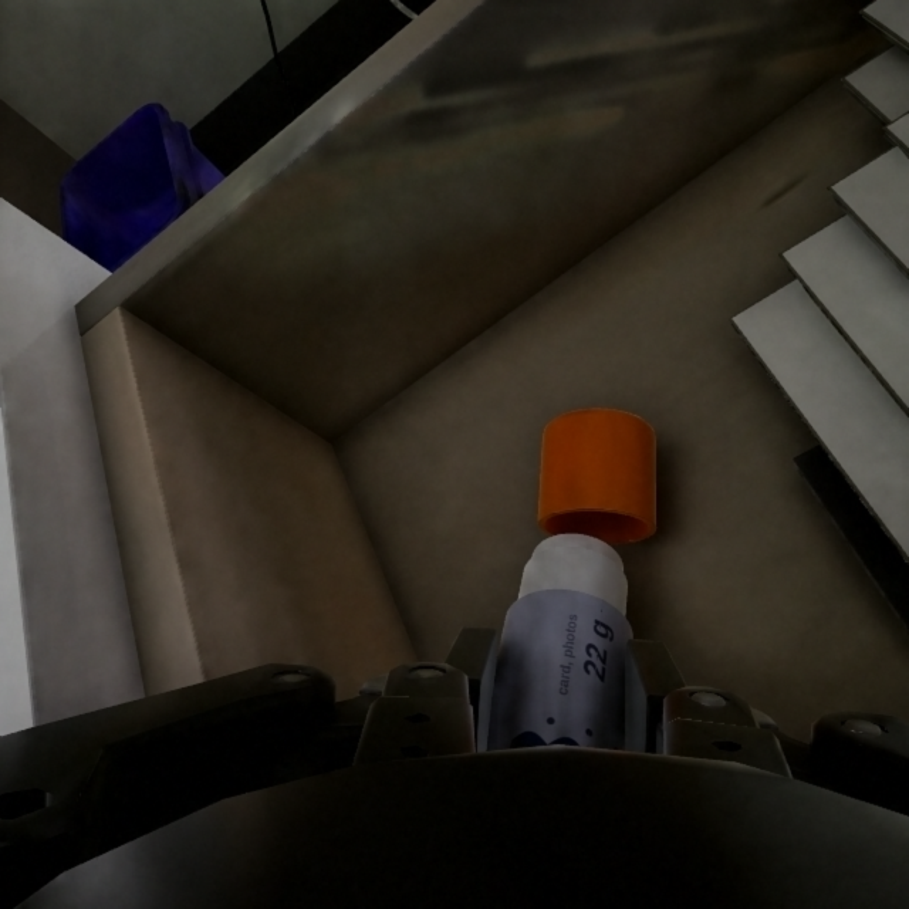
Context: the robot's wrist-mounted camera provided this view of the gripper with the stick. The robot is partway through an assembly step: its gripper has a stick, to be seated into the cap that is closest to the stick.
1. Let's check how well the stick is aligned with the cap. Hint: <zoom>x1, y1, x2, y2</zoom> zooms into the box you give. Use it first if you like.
<zoom>380, 450, 790, 860</zoom>
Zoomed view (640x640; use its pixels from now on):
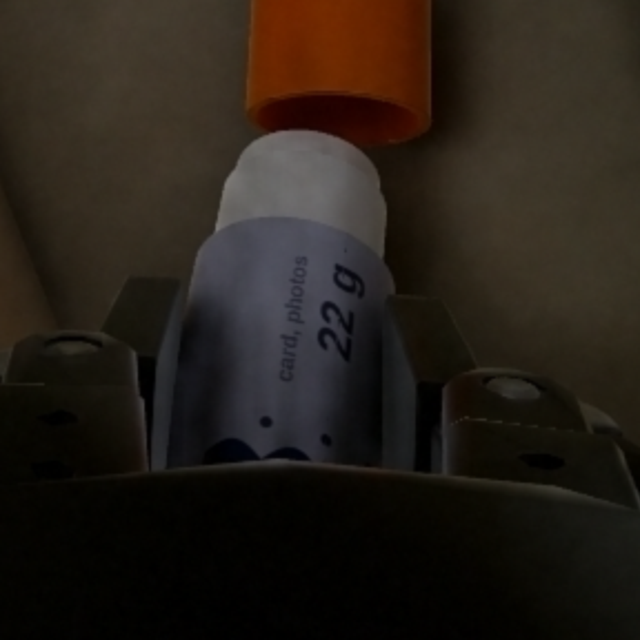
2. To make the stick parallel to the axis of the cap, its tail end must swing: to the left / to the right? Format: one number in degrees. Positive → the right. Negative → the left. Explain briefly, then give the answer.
Leading end at (307, 179)
30 mm back along its center line: (282, 355)
If it were straight, that would be at (299, 394)
The difference has a component of 16.5 px to the left
At about 7.7 px/mm, that's 16.5 / 7.7 = 2.1 mm
Its tail end leans asin(2.1 / 30) = 4° that way, so its leading end points to the right
Answer: +4
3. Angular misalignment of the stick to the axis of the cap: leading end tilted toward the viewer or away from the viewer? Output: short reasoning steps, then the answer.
If it were straight, the stick would be seen about 75° from end-on
It's seen about 49° from end-on
Its tail end leans 75 - 49 = 26° toward the viewer, so its leading end points away from the viewer
Answer: away
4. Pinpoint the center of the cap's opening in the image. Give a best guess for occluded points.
(337, 121)
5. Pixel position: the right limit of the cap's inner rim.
(421, 125)
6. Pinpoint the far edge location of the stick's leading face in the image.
(303, 225)
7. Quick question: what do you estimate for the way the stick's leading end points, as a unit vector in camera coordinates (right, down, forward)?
[0.21, -0.65, 0.73]
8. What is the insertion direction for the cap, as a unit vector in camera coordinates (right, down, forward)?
[0.09, -0.92, 0.38]
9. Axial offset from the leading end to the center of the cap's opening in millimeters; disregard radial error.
9.1 mm
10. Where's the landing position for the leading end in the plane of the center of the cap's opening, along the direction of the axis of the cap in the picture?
(309, 119)
